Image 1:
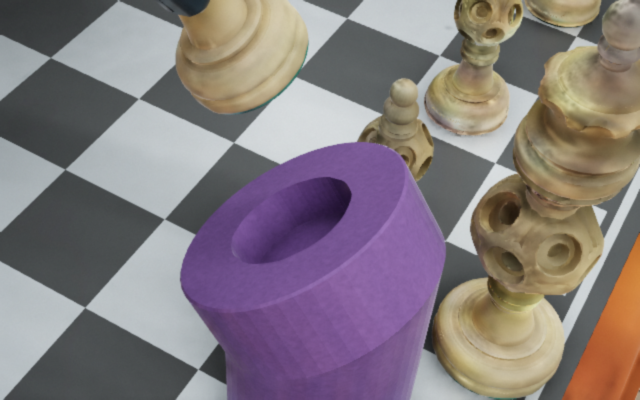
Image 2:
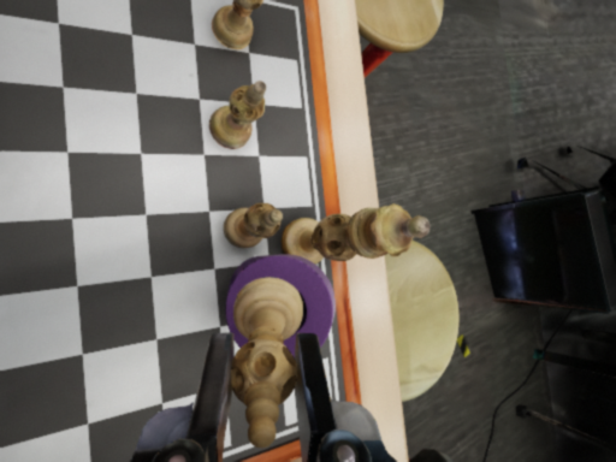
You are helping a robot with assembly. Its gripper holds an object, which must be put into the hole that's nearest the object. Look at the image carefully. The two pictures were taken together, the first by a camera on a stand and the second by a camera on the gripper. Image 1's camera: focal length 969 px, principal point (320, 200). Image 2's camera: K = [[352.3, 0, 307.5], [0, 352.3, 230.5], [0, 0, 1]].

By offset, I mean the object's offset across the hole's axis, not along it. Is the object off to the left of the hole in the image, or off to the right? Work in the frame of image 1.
It's off to the right.
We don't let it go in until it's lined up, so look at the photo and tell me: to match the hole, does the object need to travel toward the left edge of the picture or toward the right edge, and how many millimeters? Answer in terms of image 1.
Toward the left edge, 10.9 mm
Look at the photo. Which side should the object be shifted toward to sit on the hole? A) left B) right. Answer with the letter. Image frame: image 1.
A
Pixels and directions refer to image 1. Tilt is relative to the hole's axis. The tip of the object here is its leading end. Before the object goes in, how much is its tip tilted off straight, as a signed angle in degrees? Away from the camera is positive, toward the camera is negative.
+20.9°
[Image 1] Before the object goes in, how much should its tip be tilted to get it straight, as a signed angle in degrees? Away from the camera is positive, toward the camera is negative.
-20.9°
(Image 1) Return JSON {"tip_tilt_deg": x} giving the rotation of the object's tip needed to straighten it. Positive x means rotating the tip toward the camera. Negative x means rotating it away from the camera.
{"tip_tilt_deg": 20.9}
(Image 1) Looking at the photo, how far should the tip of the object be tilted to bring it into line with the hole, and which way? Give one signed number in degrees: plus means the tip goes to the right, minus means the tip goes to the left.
-9.7°
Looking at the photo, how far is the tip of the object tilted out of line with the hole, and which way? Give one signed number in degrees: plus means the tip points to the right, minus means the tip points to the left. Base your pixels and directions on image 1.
9.7°
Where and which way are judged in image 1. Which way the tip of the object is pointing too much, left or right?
It points too much to the right.
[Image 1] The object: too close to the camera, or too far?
Too far
